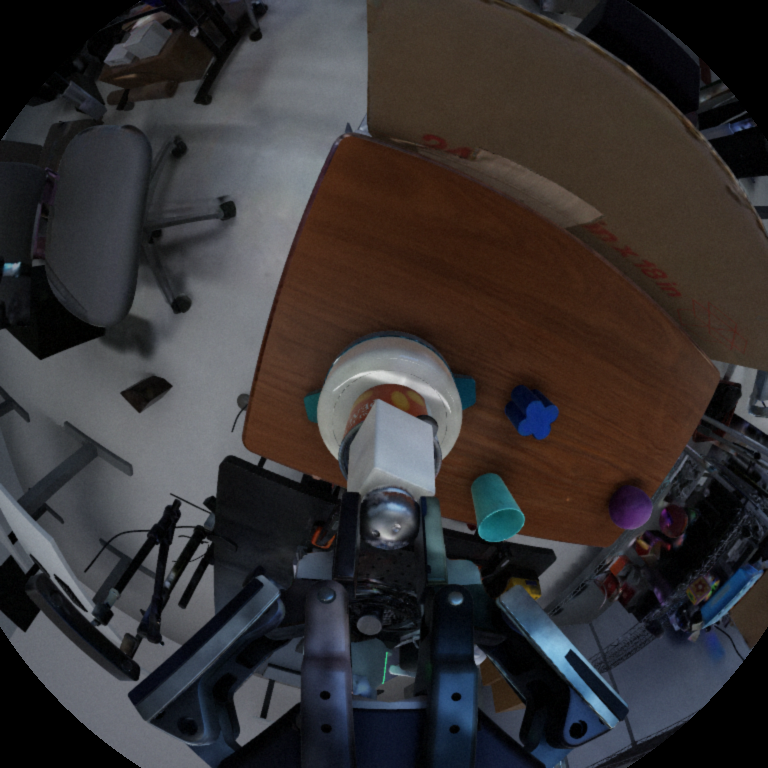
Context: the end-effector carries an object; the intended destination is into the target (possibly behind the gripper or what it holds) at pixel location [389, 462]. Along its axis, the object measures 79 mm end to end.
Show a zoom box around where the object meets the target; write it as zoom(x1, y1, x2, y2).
zoom(240, 270, 550, 580)
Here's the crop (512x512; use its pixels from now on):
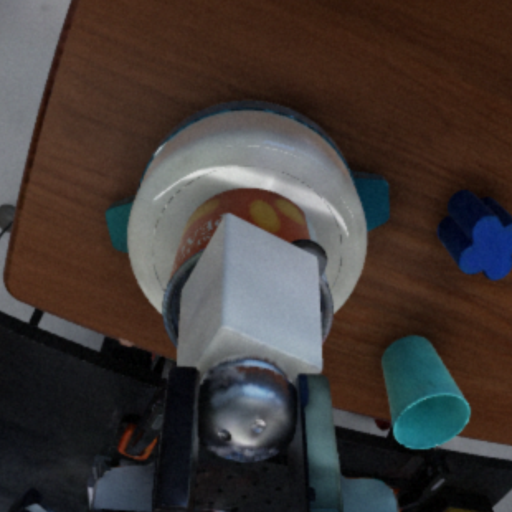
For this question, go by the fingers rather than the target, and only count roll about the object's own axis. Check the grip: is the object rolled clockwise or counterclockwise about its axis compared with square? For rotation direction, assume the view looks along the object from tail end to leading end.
Clockwise
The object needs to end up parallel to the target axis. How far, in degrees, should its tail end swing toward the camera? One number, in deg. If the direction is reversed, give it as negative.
-2
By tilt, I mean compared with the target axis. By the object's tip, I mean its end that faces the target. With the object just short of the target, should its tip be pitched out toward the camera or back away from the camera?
Out toward the camera
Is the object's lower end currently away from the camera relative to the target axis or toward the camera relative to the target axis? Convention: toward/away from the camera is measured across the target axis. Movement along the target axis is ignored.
Toward
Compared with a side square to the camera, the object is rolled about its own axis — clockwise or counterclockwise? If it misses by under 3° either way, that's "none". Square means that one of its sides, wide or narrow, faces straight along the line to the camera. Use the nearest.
Clockwise
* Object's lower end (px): (248, 274)
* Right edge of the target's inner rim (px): (324, 318)
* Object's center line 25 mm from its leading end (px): (248, 313)
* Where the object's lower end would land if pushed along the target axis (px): (248, 265)
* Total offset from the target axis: 22.3 mm
